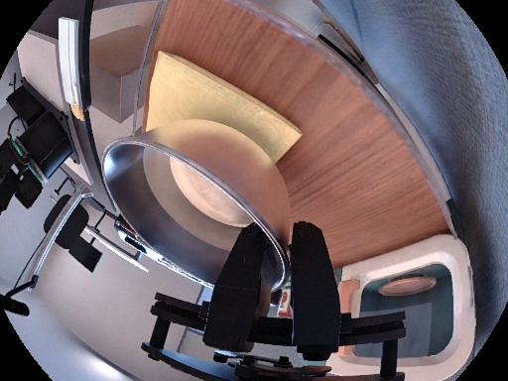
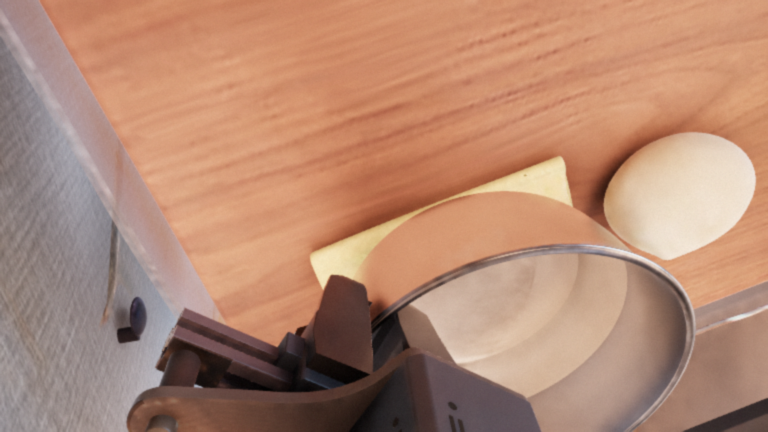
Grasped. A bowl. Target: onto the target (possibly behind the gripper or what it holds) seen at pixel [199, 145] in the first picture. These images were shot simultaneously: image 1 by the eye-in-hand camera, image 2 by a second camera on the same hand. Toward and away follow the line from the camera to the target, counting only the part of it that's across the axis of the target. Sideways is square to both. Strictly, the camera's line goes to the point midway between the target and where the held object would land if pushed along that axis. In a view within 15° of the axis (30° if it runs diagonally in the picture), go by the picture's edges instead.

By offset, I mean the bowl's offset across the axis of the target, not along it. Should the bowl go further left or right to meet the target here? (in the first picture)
left
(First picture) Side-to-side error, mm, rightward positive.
26.5 mm
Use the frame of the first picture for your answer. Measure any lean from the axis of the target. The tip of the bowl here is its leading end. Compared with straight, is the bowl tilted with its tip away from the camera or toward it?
It's tilted with its tip away from the camera.
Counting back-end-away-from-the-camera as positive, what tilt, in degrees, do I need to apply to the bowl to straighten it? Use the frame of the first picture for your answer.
4 degrees
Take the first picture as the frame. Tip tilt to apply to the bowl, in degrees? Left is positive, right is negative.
+7°
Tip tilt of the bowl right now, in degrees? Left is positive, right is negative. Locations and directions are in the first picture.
-7°
